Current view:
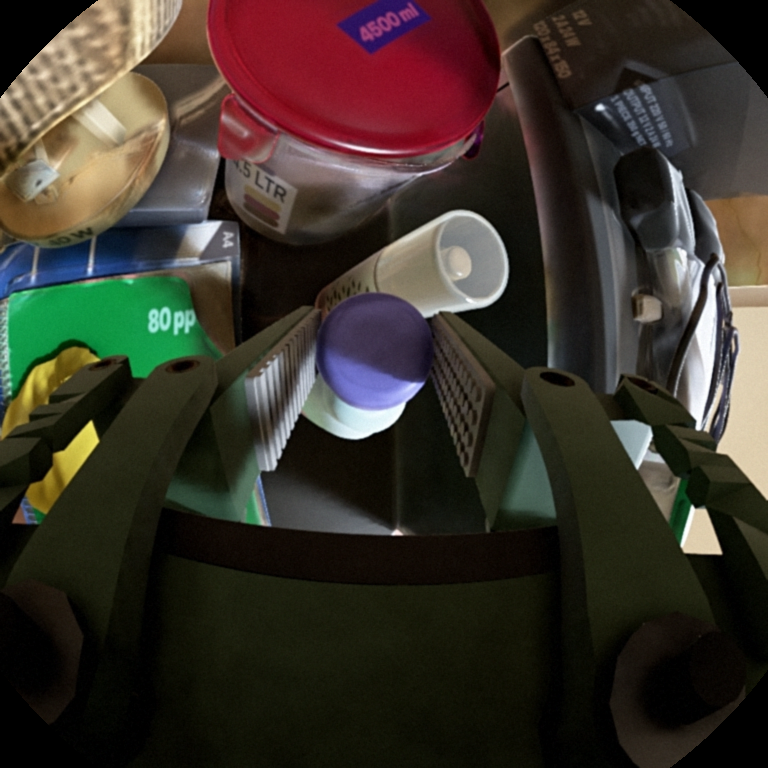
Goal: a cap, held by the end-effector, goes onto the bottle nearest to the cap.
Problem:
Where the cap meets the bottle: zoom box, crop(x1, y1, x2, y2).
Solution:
crop(210, 240, 480, 510)
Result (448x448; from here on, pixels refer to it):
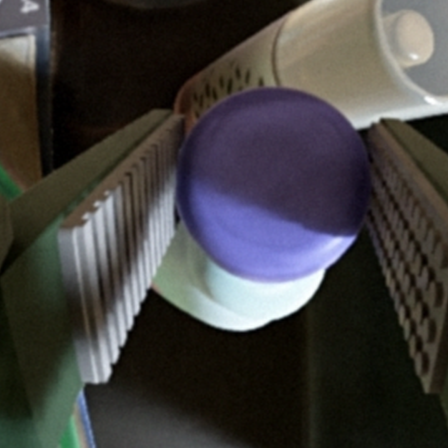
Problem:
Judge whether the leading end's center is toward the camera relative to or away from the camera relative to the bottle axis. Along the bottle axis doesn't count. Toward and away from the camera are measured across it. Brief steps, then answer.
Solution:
Leading end at (272, 193), bottle at (267, 252)
Gap along the axis ≈ 20.6 mm
Pushed straight on, it lands at (239, 193)
Its miss has a component of 35.4 px toward the camera
Scale that way ≈ 3.42 px/mm
Offset = 35.4 / 3.42 = 10.4 mm
Answer: toward
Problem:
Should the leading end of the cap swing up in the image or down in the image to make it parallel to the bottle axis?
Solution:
up
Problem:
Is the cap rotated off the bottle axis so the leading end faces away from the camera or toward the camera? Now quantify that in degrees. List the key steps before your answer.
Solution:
Leading end at (272, 193)
10 mm back along its center line: (273, 181)
If it were straight, that would be at (292, 193)
The difference has a component of 18.0 px toward the camera
At about 4.22 px/mm, that's 18.0 / 4.22 = 4.3 mm
Its rear end leans asin(4.3 / 10) = 25° that way, so its leading end points away from the camera
Answer: 25 degrees away
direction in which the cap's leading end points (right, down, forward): [-0.04, 0.18, 0.98]
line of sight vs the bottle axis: 25 degrees
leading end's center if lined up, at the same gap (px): (303, 261)
